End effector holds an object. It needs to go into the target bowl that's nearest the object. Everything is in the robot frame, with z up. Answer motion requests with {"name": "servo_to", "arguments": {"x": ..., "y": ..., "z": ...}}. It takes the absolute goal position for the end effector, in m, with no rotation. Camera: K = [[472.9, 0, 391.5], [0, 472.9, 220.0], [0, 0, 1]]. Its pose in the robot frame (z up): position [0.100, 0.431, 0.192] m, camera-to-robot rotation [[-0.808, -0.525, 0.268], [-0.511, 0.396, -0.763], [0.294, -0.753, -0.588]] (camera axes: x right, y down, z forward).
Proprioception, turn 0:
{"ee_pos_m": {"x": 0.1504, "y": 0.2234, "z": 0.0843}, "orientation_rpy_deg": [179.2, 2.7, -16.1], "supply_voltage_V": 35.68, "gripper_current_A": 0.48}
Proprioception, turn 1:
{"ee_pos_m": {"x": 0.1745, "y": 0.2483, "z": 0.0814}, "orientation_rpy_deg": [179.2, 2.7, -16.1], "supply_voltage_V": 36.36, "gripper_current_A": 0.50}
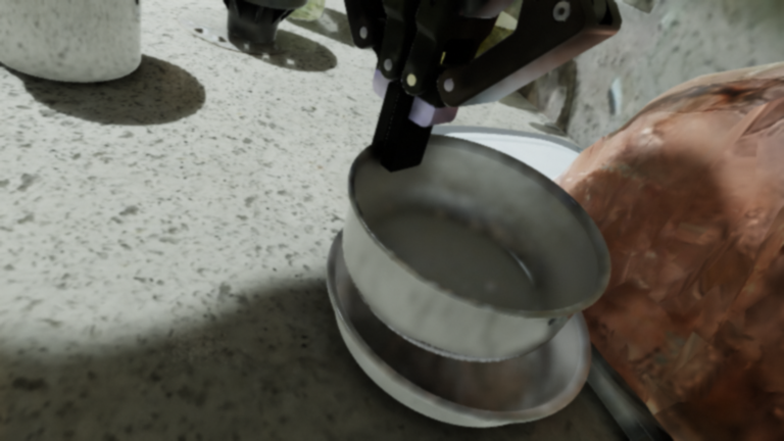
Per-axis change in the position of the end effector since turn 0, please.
{"x": 0.0241, "y": 0.0249, "z": -0.0029}

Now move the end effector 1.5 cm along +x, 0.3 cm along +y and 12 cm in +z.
{"name": "servo_to", "arguments": {"x": 0.1895, "y": 0.2513, "z": 0.2014}}

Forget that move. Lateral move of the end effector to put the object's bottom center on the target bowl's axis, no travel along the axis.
{"name": "servo_to", "arguments": {"x": 0.1662, "y": 0.2387, "z": 0.0814}}
